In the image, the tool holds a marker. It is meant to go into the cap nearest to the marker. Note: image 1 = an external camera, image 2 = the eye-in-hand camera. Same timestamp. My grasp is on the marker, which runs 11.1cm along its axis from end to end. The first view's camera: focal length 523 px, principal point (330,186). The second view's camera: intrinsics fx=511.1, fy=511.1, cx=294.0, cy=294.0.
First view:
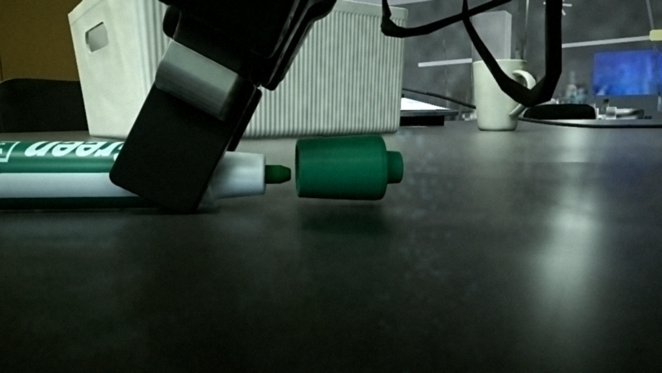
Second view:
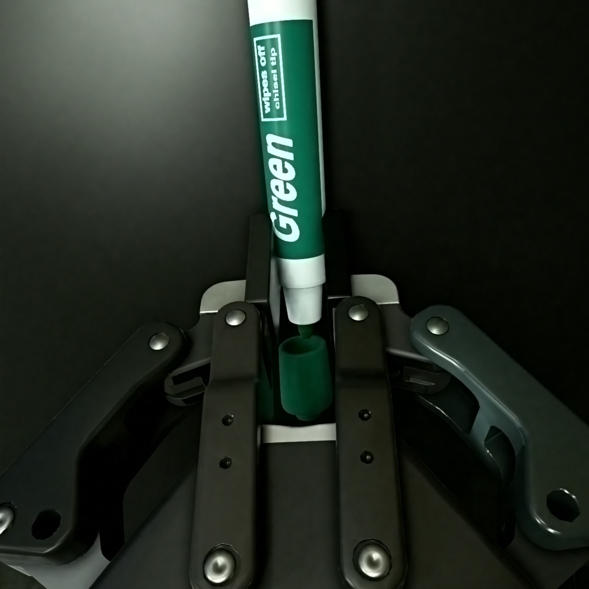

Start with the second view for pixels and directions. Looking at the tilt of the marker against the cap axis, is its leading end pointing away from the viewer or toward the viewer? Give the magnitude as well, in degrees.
away, 1 deg
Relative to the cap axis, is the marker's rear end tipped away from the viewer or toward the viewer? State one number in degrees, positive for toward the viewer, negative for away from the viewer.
+1
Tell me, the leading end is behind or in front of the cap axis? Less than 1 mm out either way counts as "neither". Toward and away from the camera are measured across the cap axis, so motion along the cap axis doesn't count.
behind
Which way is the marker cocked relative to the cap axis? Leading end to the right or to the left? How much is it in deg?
left, 4 deg
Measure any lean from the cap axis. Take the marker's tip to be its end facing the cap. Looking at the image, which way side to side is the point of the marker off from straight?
Left
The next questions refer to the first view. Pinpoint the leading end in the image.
(291,174)
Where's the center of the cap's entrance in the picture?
(297,168)
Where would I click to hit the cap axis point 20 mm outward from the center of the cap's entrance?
(222,170)
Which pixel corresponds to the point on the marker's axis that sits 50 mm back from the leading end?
(104,175)
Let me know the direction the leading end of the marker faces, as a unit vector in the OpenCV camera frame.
[1.00, -0.01, 0.06]
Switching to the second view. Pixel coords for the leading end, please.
(306,337)
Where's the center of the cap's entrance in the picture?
(302,344)
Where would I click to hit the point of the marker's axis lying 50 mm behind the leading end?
(295,189)
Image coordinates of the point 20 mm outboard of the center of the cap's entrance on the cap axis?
(293,289)
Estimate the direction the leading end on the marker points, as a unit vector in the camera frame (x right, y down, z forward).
[0.07, 0.93, 0.37]
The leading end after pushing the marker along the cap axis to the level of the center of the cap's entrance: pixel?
(307,341)
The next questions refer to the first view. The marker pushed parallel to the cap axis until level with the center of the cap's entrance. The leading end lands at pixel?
(297,174)
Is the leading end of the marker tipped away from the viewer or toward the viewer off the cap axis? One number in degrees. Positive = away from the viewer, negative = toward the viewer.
-4
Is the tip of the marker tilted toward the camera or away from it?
toward
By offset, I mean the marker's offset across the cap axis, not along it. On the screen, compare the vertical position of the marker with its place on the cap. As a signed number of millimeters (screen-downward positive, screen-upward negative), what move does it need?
-1.6 mm
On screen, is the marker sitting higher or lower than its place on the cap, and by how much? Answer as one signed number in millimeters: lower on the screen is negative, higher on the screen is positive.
-1.6 mm
